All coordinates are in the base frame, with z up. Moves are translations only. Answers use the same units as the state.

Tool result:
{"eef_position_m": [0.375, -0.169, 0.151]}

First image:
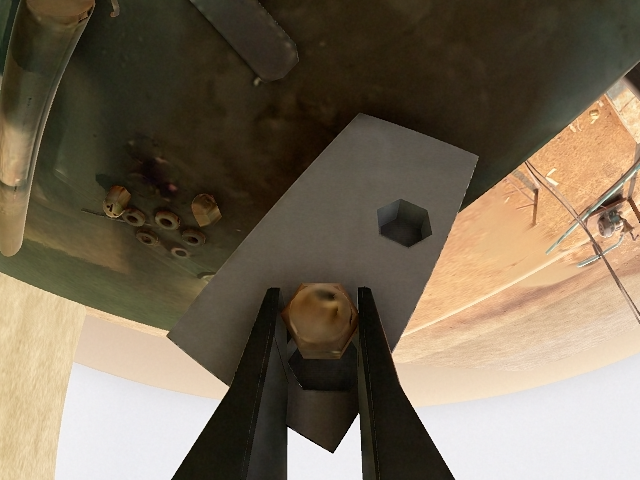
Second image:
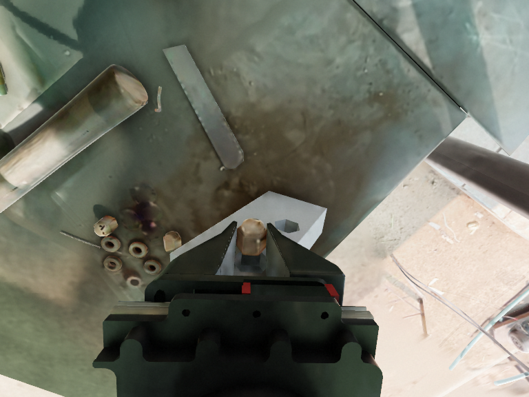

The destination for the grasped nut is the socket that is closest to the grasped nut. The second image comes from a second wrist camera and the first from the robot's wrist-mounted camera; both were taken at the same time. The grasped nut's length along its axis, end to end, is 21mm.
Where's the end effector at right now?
[0.375, -0.169, 0.151]
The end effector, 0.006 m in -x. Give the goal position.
[0.369, -0.169, 0.151]
